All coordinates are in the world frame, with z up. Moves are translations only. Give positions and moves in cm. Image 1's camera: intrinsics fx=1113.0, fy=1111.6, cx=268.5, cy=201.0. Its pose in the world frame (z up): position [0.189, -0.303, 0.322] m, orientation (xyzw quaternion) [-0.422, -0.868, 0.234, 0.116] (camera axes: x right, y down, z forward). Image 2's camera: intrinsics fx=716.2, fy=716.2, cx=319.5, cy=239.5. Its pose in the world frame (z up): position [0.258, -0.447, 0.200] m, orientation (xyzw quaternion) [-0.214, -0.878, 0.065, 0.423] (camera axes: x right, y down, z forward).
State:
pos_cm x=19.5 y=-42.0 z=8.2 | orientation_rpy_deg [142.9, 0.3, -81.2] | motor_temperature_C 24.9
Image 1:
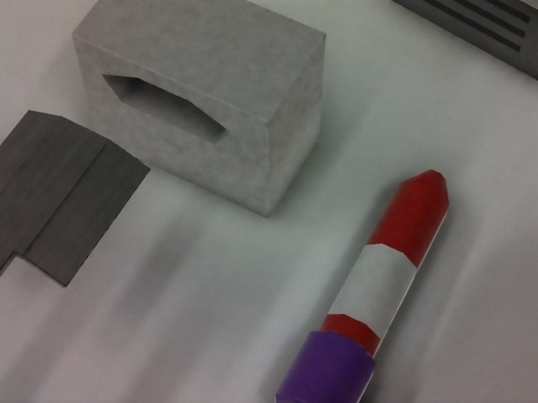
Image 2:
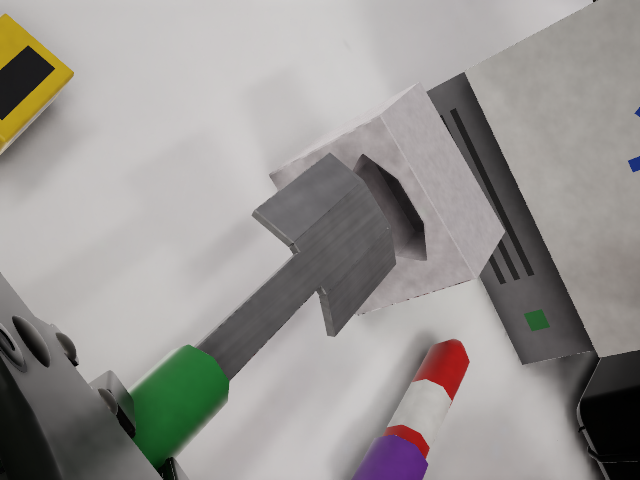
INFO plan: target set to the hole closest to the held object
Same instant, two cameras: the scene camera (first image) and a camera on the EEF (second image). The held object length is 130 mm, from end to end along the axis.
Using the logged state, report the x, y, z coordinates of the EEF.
x=19.5 y=-42.0 z=8.2
